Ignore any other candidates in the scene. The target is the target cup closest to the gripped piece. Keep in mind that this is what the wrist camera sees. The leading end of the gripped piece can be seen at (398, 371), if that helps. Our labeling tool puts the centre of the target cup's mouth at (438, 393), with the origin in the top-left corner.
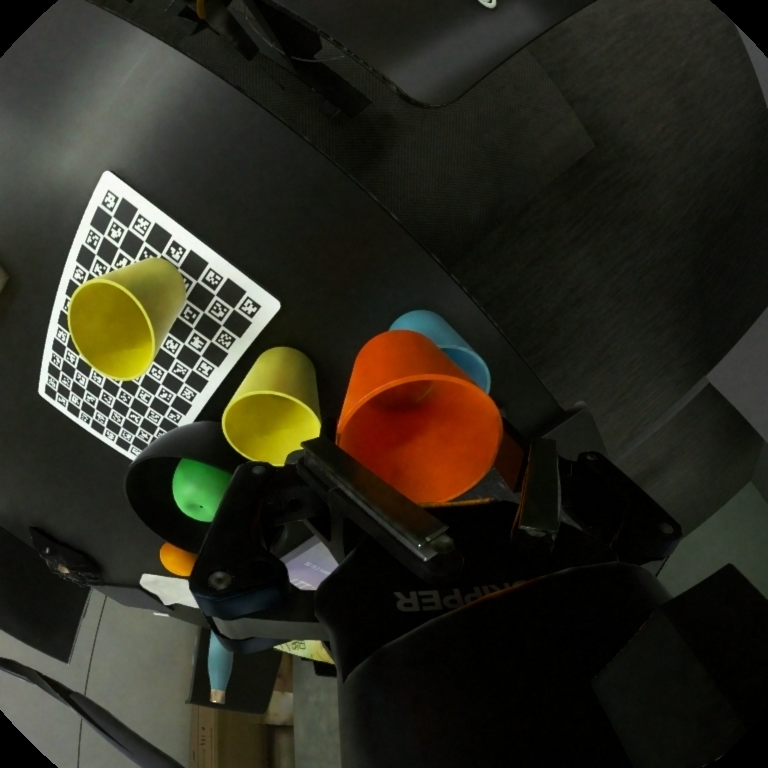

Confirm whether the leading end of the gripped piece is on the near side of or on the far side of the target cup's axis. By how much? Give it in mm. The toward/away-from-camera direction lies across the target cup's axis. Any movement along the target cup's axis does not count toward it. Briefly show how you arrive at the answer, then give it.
Leading end at (398, 371), target cup at (438, 393)
Gap along the axis ≈ 5.2 mm
Pushed straight in, it lands at (397, 366)
Its miss has a component of 37.4 px to the near side
Scale that way ≈ 1.18 px/mm
Offset = 37.4 / 1.18 = 31.7 mm
Final answer: near side, 31.7 mm
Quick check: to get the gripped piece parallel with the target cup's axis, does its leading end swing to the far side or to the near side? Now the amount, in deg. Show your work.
If it were straight, the gripped piece would be seen about 35° from end-on
It's seen about 28° from end-on
Its tail end leans 35 - 28 = 7° to the near side, so its leading end points to the far side
Final answer: near side, 7°
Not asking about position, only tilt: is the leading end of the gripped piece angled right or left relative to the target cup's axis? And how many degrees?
left, 2°
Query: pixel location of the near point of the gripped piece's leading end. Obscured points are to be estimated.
(385, 331)
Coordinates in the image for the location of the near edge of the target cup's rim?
(427, 350)
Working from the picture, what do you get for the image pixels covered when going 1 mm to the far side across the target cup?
1.1
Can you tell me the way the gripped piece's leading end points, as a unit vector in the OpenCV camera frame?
[-0.09, -0.48, 0.87]
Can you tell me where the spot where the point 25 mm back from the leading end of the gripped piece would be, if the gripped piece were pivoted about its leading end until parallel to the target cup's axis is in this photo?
(404, 394)
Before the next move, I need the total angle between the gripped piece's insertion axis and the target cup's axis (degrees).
7°
